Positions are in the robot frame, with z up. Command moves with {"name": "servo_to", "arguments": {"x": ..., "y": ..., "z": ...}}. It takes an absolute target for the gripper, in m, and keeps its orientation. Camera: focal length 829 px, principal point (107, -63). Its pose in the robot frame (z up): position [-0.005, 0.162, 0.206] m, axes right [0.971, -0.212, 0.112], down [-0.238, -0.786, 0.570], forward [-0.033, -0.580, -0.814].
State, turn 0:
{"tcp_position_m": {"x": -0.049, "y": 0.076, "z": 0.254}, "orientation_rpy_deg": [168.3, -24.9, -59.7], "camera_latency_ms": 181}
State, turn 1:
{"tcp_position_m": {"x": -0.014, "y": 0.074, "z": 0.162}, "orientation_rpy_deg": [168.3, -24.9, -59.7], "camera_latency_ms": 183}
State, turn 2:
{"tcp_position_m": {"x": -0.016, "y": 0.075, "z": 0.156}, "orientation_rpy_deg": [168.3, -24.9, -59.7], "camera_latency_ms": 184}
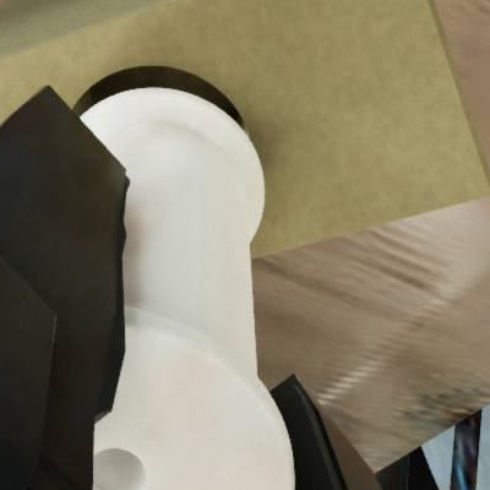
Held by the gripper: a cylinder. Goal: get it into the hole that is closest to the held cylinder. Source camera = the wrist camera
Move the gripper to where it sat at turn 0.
{"name": "servo_to", "arguments": {"x": -0.049, "y": 0.076, "z": 0.254}}

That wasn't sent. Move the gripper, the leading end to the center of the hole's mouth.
{"name": "servo_to", "arguments": {"x": -0.016, "y": 0.067, "z": 0.144}}
